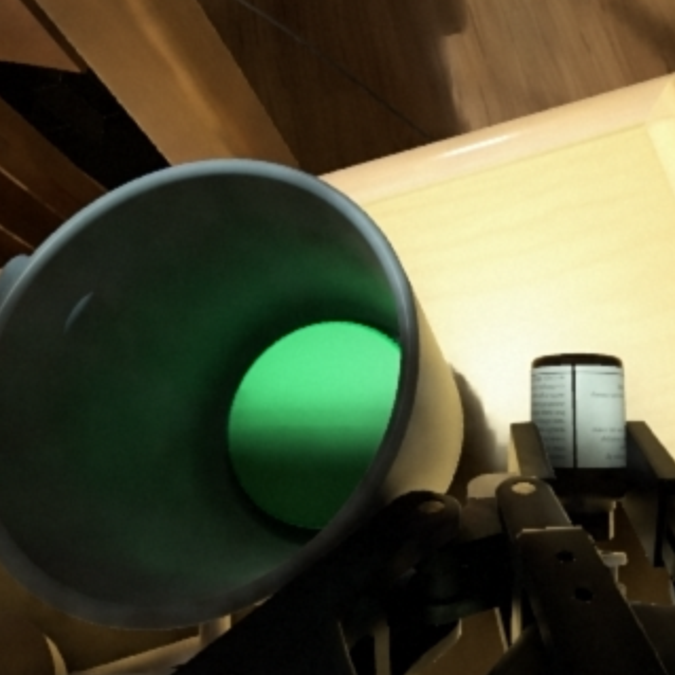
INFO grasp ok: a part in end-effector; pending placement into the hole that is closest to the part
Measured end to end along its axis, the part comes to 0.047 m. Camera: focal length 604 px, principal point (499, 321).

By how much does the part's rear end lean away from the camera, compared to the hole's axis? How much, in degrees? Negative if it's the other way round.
-8

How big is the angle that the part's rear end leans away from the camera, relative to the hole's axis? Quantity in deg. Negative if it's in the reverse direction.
-8

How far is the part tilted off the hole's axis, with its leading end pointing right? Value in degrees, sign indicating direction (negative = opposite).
-1
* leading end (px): (579, 536)
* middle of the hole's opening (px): (579, 552)
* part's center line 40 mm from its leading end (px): (576, 384)
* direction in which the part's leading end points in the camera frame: [0.00, 0.98, -0.18]
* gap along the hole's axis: 4.5 mm
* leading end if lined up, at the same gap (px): (579, 535)
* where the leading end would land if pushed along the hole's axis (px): (580, 554)
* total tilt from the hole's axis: 8°
